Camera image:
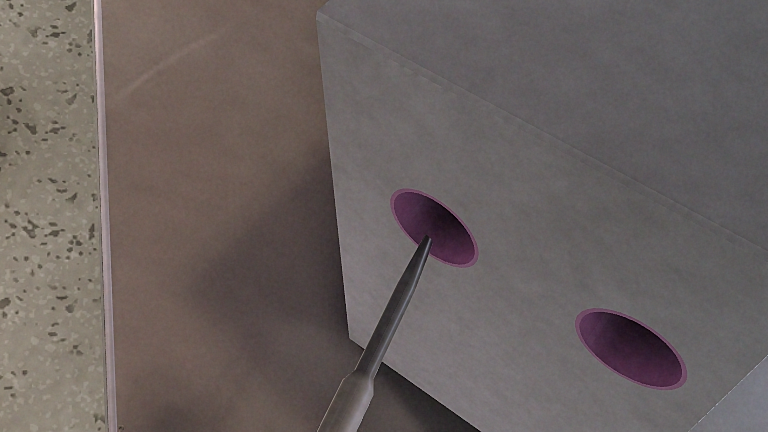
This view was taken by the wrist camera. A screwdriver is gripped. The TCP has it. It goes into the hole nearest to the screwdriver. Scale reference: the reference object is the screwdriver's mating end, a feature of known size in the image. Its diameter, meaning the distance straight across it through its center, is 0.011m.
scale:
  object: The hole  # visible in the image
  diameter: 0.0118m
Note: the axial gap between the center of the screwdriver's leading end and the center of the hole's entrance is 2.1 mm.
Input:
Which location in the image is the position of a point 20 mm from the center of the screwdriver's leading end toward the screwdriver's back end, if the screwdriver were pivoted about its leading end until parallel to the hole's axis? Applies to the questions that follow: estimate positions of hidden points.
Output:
(319, 368)
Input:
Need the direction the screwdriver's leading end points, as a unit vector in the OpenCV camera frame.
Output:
[0.41, -0.78, 0.47]
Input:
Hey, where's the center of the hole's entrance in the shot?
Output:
(433, 229)
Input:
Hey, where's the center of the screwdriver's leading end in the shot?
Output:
(429, 238)
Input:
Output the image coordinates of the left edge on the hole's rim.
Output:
(395, 197)
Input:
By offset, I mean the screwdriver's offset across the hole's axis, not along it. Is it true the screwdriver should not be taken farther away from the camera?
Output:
No
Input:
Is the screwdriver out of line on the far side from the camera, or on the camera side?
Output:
On the camera side, 1.6 mm.
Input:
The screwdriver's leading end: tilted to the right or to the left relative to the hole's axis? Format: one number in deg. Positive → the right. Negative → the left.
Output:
-13
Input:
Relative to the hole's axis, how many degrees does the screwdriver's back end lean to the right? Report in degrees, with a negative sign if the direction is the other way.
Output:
13
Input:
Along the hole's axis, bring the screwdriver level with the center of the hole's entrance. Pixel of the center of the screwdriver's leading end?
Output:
(439, 226)
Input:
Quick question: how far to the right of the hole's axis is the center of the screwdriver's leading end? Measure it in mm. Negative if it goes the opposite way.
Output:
0.4
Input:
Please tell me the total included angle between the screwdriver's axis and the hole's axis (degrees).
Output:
13°
